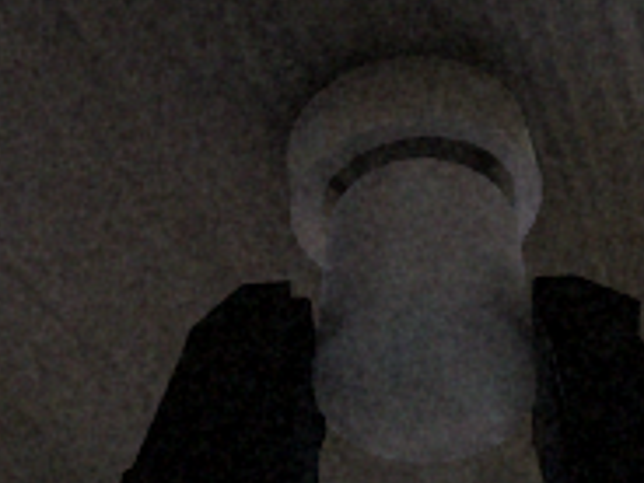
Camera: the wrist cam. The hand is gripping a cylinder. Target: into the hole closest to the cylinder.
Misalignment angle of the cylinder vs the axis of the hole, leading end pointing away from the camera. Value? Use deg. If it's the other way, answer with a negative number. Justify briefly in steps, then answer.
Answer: Leading end at (422, 237)
30 mm back along its center line: (425, 384)
If it were straight, that would be at (452, 415)
The difference has a component of 28.6 px closer to the camera
At about 4.4 px/mm, that's 28.6 / 4.4 = 6.5 mm
Its rear end leans asin(6.5 / 30) = 13° that way, so its leading end points farther from the camera
Answer: +13
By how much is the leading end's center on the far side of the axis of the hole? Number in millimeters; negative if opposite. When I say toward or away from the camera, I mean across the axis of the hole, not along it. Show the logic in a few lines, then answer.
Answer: Leading end at (422, 237), hole at (418, 210)
Gap along the axis ≈ 9.7 mm
Pushed straight in, it lands at (415, 191)
Its miss has a component of 19.7 px closer to the camera
Scale that way ≈ 4.26 px/mm
Offset = 19.7 / 4.26 = 4.6 mm
Answer: -4.6
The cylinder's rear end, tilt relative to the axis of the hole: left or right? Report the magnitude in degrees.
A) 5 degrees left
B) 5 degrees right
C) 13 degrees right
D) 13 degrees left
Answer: A
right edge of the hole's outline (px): (516, 194)
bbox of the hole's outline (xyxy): [319, 138, 515, 274]
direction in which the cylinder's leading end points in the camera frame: [0.01, -0.45, 0.89]
